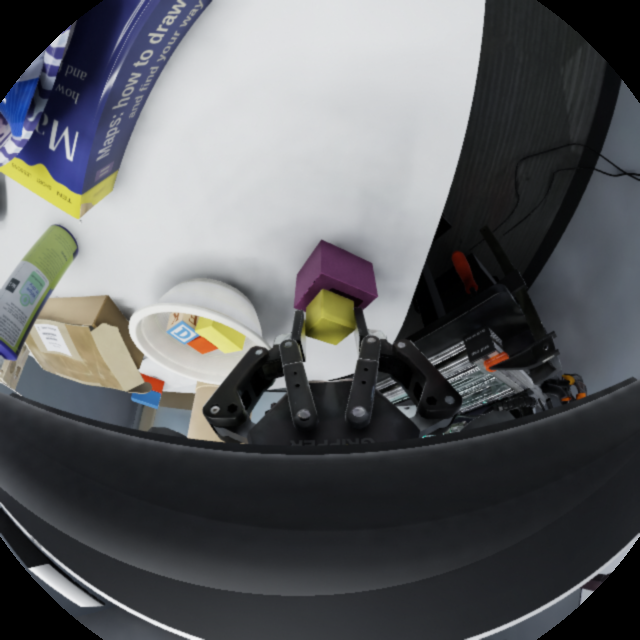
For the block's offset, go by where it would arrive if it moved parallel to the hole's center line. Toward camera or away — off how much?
3.2 mm toward the camera.
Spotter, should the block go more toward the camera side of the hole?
No
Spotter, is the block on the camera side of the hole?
Yes
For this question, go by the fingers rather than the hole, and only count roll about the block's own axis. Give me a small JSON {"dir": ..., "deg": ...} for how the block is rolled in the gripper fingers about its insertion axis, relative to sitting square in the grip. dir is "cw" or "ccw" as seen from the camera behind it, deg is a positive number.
{"dir": "cw", "deg": 33.6}
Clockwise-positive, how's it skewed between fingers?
+33.6°
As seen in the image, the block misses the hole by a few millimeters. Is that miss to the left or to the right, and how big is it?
To the left, 7.0 mm
